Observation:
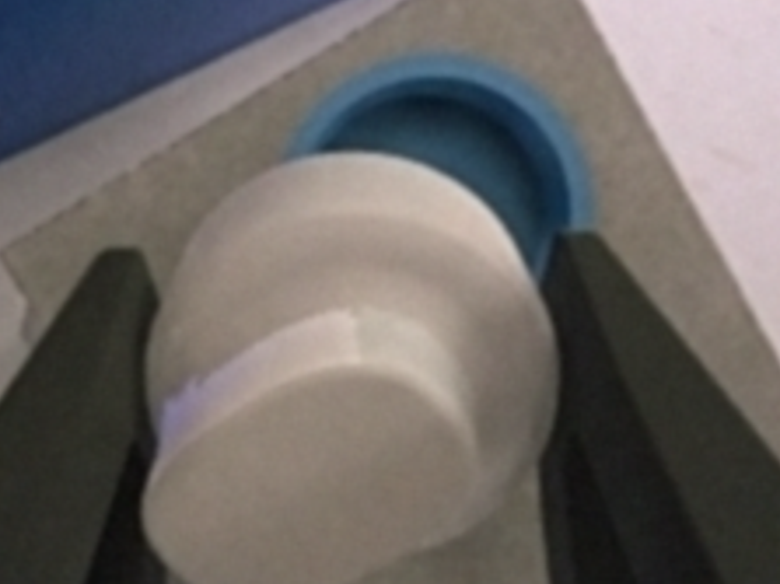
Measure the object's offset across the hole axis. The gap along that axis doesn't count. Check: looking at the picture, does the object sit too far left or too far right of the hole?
Too far left
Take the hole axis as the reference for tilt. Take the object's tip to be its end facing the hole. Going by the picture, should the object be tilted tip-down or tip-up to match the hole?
tip-down
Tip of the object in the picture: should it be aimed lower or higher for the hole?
lower
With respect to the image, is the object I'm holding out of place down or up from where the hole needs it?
down
